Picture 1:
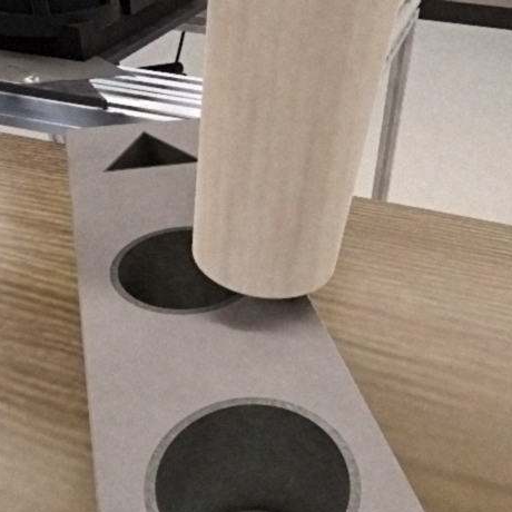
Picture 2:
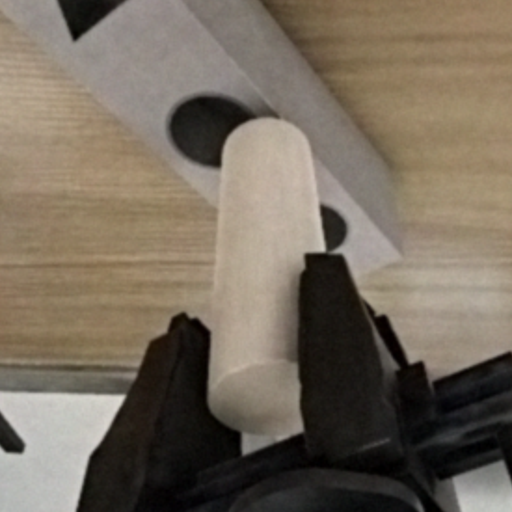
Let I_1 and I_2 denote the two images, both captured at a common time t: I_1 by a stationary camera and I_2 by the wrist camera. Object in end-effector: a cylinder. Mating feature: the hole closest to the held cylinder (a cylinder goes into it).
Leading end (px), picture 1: x=263, y=256
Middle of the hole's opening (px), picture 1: x=186, y=266
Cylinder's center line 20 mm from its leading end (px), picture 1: x=277, y=168
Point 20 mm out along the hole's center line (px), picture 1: x=179, y=186
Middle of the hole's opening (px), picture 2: x=213, y=133
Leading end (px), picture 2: x=266, y=154
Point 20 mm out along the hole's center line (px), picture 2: x=204, y=170
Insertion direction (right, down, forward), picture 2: [0.04, -0.66, 0.75]
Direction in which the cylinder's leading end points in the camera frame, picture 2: [-0.05, -0.62, 0.78]
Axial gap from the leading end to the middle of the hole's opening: 8.7 mm
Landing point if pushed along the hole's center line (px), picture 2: x=268, y=138
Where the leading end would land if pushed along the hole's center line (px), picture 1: x=263, y=289

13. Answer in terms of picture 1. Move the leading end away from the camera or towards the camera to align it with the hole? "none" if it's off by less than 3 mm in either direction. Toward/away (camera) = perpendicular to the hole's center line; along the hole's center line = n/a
Away

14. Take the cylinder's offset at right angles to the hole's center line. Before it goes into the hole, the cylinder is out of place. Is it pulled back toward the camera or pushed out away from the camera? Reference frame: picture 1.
Pulled back

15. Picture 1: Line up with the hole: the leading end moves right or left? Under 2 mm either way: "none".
Left

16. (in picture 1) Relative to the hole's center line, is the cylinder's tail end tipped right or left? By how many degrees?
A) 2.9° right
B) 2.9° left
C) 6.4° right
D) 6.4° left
C

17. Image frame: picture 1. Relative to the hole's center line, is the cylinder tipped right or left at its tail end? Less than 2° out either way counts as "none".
Right

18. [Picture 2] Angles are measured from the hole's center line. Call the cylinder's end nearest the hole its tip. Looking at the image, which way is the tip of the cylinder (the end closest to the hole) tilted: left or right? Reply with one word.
left

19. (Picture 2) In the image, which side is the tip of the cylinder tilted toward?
Left
